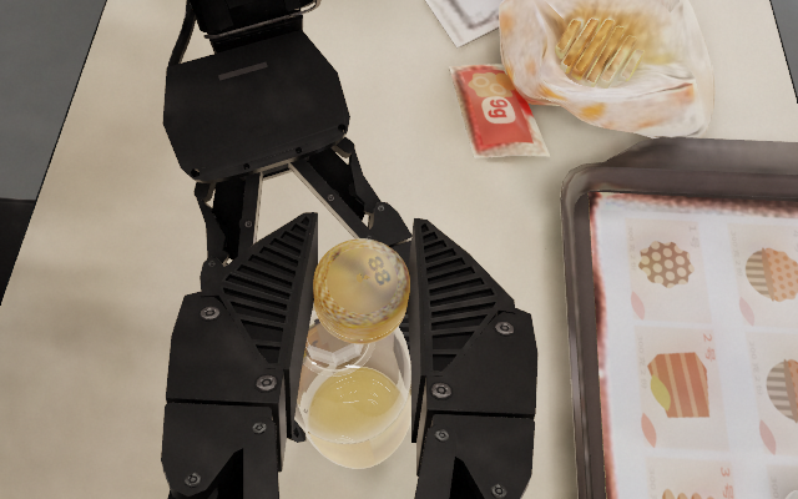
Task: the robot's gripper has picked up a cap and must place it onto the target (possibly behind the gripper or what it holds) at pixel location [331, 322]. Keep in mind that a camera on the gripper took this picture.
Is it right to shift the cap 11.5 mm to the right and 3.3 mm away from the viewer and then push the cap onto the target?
Not yet. That move goes the wrong way. Tilt the cap's top 5° to the left, pivoting on its lower end. Shift the cap 11.5 mm to the left and 3.3 mm away from the viewer. Then slide it straight on.
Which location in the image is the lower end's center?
(360, 299)
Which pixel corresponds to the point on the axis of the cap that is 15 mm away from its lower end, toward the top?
(362, 282)
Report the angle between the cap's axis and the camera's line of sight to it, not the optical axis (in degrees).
21°
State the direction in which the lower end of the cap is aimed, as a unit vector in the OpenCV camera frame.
[-0.08, 0.43, 0.90]
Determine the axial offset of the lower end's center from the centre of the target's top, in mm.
23.7 mm
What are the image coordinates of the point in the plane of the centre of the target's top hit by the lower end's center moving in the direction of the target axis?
(364, 323)
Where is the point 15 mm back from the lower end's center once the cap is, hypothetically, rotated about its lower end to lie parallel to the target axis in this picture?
(357, 281)
